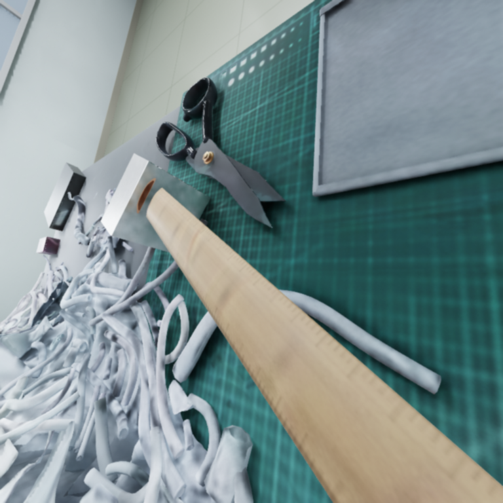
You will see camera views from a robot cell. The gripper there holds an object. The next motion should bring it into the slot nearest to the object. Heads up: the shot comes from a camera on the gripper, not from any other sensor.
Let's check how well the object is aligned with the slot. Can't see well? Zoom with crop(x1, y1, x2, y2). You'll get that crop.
crop(110, 160, 220, 270)
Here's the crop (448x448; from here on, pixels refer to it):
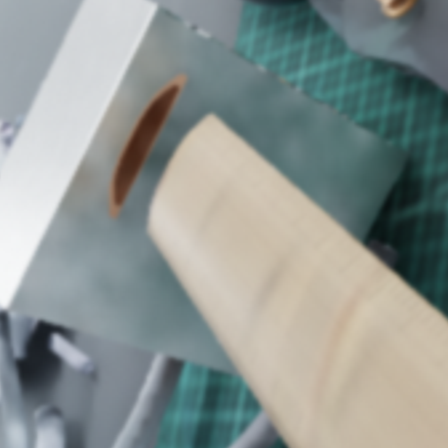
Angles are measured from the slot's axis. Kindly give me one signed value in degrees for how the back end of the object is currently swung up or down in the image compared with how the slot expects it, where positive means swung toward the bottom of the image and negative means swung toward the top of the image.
-4.5°
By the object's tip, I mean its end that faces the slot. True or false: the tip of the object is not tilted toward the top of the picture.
True
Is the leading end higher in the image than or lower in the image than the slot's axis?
Lower
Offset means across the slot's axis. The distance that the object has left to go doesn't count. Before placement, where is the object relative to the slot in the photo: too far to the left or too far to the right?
It's too far to the right.
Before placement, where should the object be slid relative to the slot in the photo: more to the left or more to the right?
It should be slid more to the left.
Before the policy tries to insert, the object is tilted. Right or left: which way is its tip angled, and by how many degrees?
Right, 8.1 degrees
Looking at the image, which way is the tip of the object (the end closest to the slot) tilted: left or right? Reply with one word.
right
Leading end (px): (175, 171)
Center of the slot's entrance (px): (140, 142)
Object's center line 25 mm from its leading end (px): (206, 209)
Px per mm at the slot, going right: 5.1
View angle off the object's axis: 18.7 deg
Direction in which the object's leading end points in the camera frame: [-0.53, -0.42, 0.74]
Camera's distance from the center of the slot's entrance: 22.0 cm
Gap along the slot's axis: 13.9 mm
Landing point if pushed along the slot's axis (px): (148, 150)
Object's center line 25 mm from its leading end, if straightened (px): (229, 214)
